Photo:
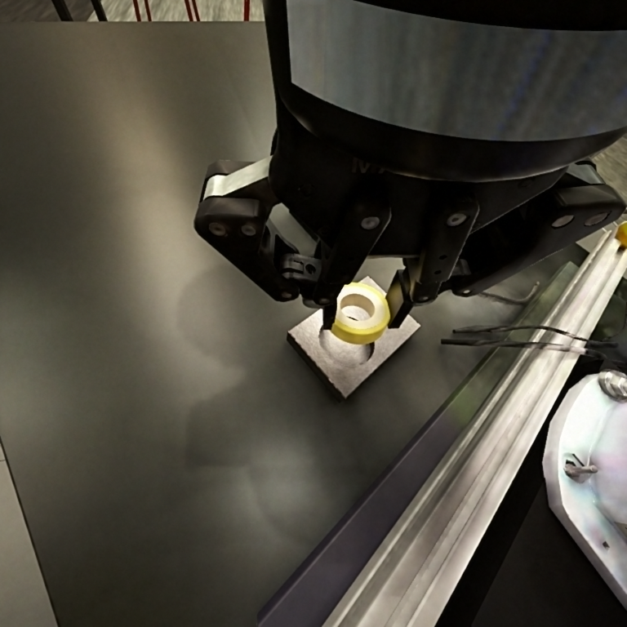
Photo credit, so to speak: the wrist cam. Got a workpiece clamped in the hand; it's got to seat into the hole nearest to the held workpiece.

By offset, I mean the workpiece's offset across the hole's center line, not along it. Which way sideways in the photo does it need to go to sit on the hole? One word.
right
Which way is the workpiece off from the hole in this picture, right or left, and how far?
Left, 2 mm
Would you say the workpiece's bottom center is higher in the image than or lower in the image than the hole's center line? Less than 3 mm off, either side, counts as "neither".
Higher
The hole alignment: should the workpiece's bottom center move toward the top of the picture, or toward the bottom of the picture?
Down
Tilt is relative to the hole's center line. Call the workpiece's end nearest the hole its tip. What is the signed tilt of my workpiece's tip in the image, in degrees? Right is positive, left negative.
8°
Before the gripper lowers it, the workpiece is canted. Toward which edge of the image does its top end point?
Left
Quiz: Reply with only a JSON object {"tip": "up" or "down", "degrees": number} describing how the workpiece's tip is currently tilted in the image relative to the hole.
{"tip": "down", "degrees": 3}
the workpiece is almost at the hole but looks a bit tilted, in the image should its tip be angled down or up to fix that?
its tip should be angled up.
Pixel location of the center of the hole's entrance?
(346, 339)
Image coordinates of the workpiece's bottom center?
(354, 318)
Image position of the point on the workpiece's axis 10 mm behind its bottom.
(356, 310)
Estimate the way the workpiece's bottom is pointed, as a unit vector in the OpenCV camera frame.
[-0.02, 0.53, 0.85]
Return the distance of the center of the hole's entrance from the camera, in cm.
20.2 cm
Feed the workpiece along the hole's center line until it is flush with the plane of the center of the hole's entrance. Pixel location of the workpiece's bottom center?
(343, 334)
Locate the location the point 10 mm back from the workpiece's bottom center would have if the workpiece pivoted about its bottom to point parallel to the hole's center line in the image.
(358, 311)
